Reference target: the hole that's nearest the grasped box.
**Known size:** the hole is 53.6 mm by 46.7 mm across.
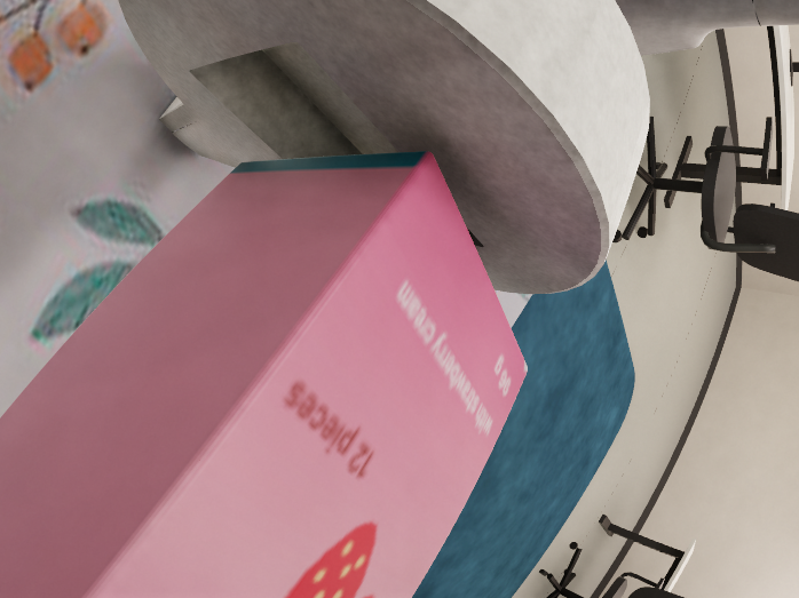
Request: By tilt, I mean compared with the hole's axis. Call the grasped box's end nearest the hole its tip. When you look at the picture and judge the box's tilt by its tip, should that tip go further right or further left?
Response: The tip should go further left.
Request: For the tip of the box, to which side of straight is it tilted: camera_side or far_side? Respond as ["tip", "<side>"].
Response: ["tip", "far_side"]
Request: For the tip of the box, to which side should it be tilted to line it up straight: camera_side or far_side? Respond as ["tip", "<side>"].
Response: ["tip", "camera_side"]
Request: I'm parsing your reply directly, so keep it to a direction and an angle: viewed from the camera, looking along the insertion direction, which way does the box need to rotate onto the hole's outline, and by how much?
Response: counterclockwise 2°
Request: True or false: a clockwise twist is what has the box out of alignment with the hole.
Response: True
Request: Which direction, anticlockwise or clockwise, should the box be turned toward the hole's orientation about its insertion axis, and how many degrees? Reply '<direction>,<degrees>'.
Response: anticlockwise,2
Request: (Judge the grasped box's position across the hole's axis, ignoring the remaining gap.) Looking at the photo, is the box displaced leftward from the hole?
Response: No
